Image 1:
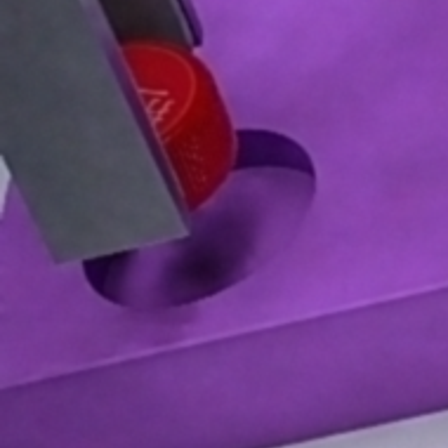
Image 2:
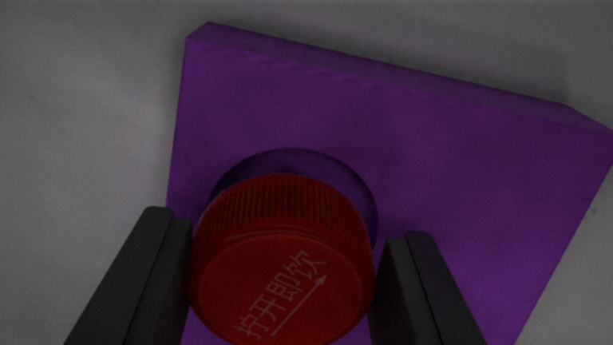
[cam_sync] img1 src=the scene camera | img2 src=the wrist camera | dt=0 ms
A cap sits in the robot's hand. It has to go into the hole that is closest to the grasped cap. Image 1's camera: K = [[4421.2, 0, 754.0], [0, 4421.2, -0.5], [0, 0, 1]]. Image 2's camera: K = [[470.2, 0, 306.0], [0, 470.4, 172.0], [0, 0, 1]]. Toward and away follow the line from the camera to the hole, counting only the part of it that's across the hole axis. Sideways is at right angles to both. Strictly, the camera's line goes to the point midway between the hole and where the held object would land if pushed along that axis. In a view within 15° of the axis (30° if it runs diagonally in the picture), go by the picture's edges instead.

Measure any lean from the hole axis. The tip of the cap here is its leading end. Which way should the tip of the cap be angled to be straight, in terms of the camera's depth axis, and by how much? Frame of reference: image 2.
Away from the camera, 7°

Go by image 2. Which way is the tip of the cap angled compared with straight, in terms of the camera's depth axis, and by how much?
Toward the camera, 7°

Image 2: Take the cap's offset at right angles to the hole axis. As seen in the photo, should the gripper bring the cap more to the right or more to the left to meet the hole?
It should bring it more to the right.

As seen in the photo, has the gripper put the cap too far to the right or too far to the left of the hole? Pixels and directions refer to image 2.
It has put it too far to the left.

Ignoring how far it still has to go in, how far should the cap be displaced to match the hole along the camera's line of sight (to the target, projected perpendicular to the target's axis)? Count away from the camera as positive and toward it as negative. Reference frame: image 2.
+4.4 mm

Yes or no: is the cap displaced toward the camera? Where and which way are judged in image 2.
Yes

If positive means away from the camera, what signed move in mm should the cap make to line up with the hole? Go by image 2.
+4.4 mm
